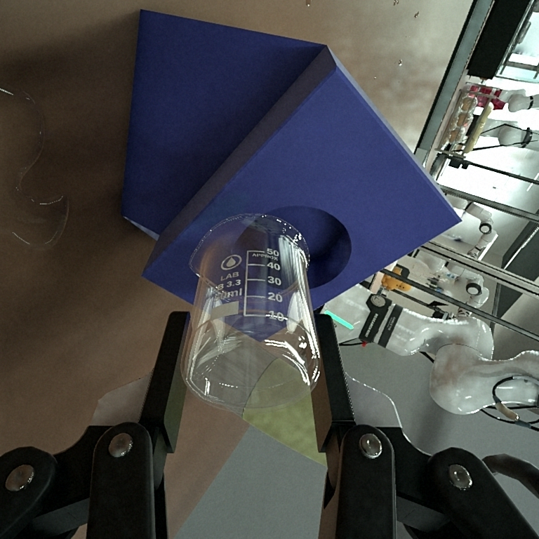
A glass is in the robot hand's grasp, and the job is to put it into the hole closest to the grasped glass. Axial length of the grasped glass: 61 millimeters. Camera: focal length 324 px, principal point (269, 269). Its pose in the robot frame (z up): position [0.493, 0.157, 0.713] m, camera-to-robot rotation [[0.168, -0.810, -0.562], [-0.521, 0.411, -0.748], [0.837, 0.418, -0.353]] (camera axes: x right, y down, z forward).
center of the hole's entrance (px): (290, 252)
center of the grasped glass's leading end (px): (249, 260)
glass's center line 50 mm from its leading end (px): (245, 354)
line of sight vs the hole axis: 40°
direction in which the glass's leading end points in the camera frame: [-0.02, -0.63, 0.77]
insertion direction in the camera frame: [0.04, -0.68, 0.73]
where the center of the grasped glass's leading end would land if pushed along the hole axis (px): (250, 254)
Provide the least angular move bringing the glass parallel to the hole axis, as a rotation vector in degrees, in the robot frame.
[-3, -3, 4]
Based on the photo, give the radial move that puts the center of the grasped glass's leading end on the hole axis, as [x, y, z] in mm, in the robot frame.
[4.7, -8.5, 15.4]
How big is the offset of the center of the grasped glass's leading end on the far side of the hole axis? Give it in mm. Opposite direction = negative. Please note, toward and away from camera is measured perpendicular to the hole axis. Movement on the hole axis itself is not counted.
2.5
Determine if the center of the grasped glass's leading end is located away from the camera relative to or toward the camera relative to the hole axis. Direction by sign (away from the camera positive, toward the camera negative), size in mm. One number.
2.5
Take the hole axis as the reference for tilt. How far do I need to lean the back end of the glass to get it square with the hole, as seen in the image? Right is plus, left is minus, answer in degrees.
-3°
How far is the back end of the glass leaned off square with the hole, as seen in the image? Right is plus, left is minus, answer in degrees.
3°
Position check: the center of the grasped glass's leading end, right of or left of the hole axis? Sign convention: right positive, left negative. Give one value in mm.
-18.0
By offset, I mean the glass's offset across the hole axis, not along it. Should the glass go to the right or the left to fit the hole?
It should go to the right.
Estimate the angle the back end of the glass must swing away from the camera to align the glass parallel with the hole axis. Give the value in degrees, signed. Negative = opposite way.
4
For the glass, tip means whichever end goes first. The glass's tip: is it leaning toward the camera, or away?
away
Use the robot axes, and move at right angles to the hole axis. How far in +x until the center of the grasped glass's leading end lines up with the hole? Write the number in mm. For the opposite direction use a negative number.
4.7
